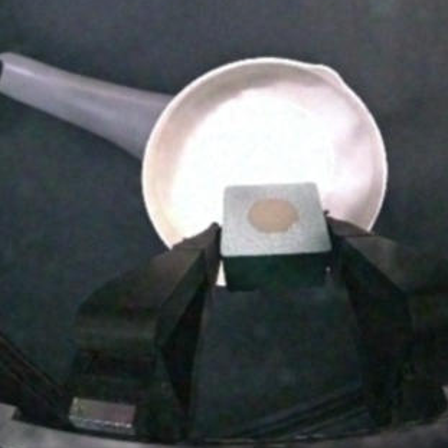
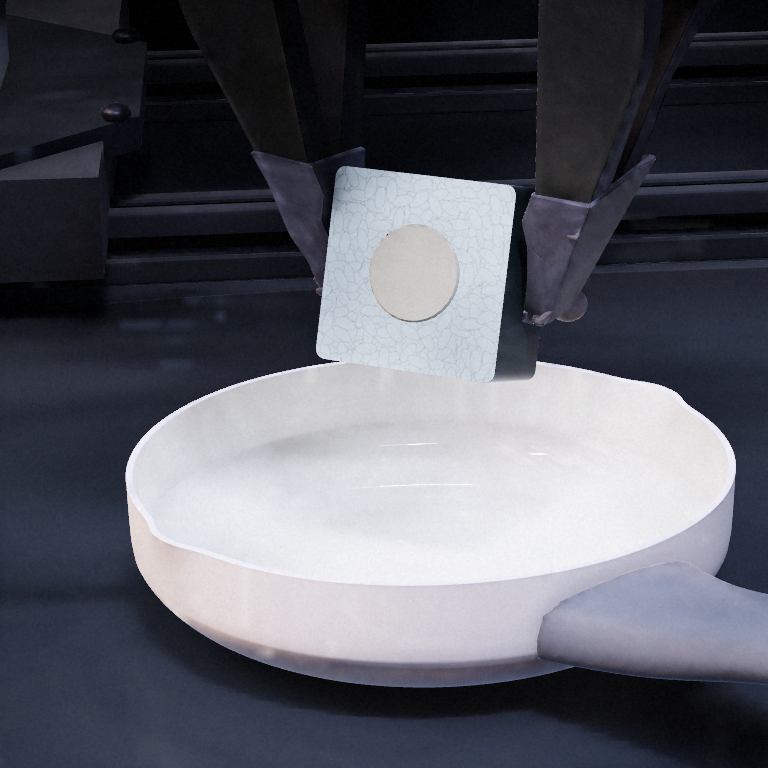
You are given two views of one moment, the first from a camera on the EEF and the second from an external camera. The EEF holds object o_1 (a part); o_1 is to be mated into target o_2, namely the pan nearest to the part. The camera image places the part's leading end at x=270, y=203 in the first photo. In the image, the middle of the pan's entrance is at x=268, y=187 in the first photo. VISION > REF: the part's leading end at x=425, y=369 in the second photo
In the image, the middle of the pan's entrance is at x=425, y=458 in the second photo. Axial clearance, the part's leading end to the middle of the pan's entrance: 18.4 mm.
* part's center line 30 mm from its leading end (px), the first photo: x=275, y=258
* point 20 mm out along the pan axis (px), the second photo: x=424, y=361
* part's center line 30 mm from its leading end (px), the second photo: x=443, y=213
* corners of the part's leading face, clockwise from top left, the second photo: x=315, y=357, x=361, y=356, x=534, y=381, x=493, y=384
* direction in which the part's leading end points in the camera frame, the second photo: [-0.12, 0.99, 0.08]
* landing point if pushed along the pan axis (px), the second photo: x=426, y=459
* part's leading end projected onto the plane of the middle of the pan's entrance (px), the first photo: x=268, y=187
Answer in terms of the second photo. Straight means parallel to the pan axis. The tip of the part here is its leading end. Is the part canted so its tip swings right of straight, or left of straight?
Left
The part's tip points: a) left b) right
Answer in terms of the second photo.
a
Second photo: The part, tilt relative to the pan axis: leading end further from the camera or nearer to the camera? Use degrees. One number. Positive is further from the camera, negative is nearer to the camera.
-16
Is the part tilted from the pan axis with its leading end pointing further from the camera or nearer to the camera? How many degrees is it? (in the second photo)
nearer, 16 deg
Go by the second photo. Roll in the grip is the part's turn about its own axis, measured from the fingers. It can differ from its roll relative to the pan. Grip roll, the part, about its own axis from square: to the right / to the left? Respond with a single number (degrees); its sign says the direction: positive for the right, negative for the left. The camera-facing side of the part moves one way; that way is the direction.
-1
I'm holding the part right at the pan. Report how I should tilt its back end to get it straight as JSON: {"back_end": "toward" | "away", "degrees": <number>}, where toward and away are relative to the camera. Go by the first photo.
{"back_end": "toward", "degrees": 18}
